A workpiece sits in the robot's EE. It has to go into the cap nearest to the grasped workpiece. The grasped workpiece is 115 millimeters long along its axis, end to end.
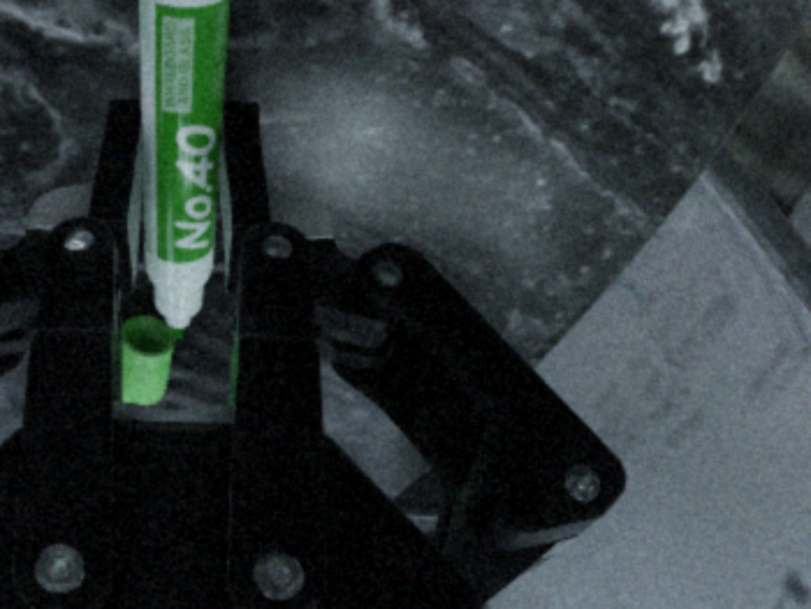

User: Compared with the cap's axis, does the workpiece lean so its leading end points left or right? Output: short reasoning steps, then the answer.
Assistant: Leading end at [177, 334]
50 mm back along its center line: [180, 188]
If it were straight, that would be at [224, 190]
The difference has a component of 42.9 px left
At about 4.48 px/mm, that's 42.9 / 4.48 = 9.6 mm
Its tail end leans asin(9.6 / 50) = 11° that way, so its leading end points right
Final answer: right

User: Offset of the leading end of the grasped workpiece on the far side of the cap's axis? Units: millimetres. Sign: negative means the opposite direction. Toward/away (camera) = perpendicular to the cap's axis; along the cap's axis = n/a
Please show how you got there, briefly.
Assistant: Leading end at [177, 334], cap at [148, 335]
Gap along the axis ≈ 8.3 mm
Pushed straight in, it lands at [171, 353]
Its miss has a component of 10.7 px closer to the camera
Scale that way ≈ 2.67 px/mm
Offset = 10.7 / 2.67 = 4.0 mm
Final answer: -4.0

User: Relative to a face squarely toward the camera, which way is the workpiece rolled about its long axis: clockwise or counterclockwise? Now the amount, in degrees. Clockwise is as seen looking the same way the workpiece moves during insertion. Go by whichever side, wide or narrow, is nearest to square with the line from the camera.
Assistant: Can't tell exactly from this view: probably between 21 degrees clockwise and 8 degrees counterclockwise. I'd look again from closer, or from another side.

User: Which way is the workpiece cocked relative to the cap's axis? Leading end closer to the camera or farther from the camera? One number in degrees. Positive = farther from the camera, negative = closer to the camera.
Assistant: +3
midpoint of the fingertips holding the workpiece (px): [181, 136]
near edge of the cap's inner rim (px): [142, 351]
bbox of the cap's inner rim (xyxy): [125, 318, 170, 353]
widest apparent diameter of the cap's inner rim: 46 px
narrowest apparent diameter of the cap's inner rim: 34 px
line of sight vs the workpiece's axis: 40 degrees
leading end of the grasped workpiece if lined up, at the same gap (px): [153, 316]
